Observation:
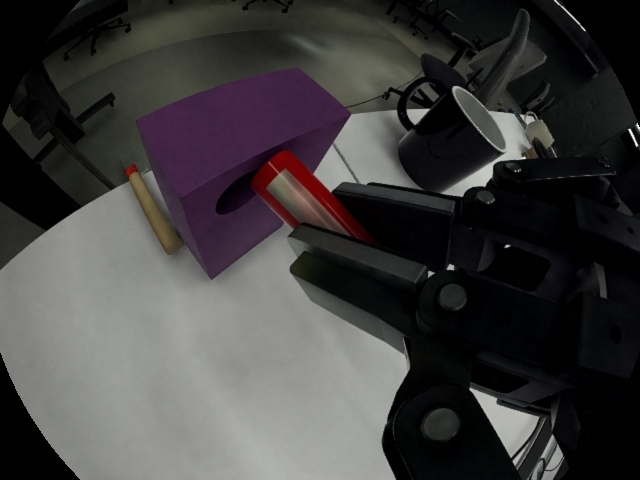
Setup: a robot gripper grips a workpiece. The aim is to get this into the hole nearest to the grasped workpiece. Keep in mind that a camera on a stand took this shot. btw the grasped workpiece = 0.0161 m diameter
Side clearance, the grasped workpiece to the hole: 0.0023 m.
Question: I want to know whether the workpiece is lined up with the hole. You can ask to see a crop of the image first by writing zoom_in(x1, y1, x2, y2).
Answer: zoom_in(140, 90, 360, 310)
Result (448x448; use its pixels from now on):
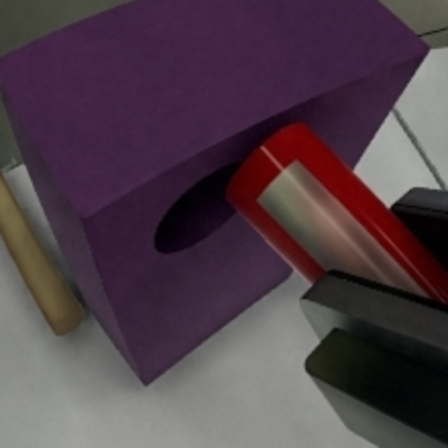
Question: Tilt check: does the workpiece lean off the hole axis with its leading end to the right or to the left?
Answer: Left
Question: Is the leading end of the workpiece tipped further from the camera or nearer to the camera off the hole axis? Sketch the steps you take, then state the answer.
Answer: Leading end at (264, 161)
20 mm back along its center line: (358, 256)
If it were straight, that would be at (352, 260)
The difference has a component of 1.9 px further from the camera
At about 0.95 px/mm, that's 1.9 / 0.95 = 2.0 mm
Its back end leans asin(2.0 / 20) = 6° that way, so its leading end points nearer to the camera
So: Nearer
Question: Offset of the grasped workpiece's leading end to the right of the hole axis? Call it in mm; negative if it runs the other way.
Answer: 11.3
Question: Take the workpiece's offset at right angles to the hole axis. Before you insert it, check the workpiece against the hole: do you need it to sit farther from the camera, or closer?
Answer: Farther
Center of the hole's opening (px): (208, 209)
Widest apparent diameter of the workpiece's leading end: 108 px
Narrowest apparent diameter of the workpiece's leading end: 29 px
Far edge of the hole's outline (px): (225, 222)
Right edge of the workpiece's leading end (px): (304, 125)
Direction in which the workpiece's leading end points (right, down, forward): [-0.70, -0.71, -0.09]
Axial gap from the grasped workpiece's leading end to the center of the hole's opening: 1.3 mm
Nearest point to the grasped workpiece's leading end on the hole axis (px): (213, 215)
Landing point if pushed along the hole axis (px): (259, 155)
